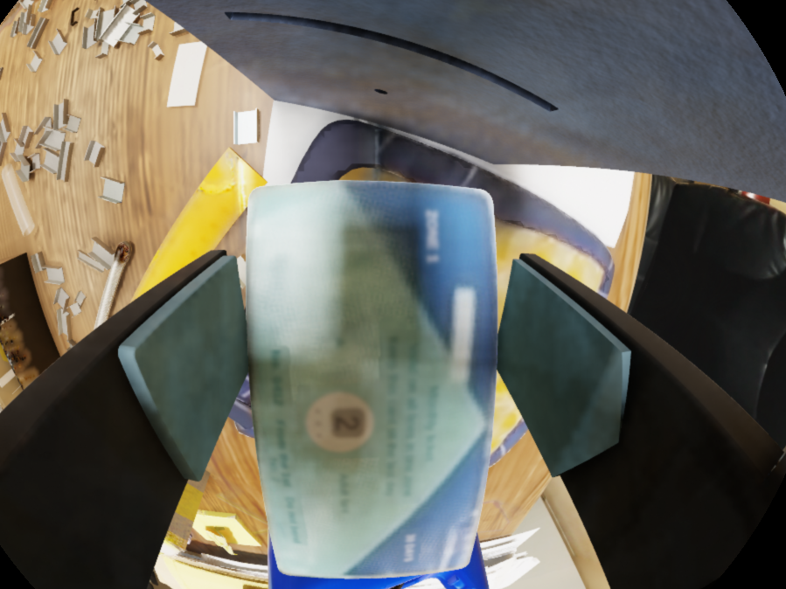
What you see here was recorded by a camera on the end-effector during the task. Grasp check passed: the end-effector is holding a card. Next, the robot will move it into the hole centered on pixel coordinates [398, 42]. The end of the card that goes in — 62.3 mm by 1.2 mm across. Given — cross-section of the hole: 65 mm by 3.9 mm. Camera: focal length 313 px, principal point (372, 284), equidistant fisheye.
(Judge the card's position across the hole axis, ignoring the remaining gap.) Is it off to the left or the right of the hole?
right
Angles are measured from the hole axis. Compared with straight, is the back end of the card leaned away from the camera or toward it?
Toward the camera
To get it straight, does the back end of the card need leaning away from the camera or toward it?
Away from the camera
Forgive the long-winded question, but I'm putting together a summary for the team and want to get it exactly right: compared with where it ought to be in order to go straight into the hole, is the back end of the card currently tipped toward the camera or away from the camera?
Toward
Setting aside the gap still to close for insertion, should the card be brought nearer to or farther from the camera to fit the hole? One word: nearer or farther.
nearer
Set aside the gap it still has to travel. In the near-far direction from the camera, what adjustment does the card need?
Move it nearer the camera.
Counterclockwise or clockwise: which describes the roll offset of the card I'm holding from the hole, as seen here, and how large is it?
Counterclockwise, 3°.
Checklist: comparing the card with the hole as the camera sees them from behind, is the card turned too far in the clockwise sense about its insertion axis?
No
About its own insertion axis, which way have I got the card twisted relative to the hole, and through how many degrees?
Counterclockwise, through 3 degrees.
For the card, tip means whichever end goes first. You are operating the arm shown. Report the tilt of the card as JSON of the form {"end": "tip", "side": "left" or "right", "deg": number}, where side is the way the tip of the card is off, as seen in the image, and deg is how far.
{"end": "tip", "side": "left", "deg": 15}
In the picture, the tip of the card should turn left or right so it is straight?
right
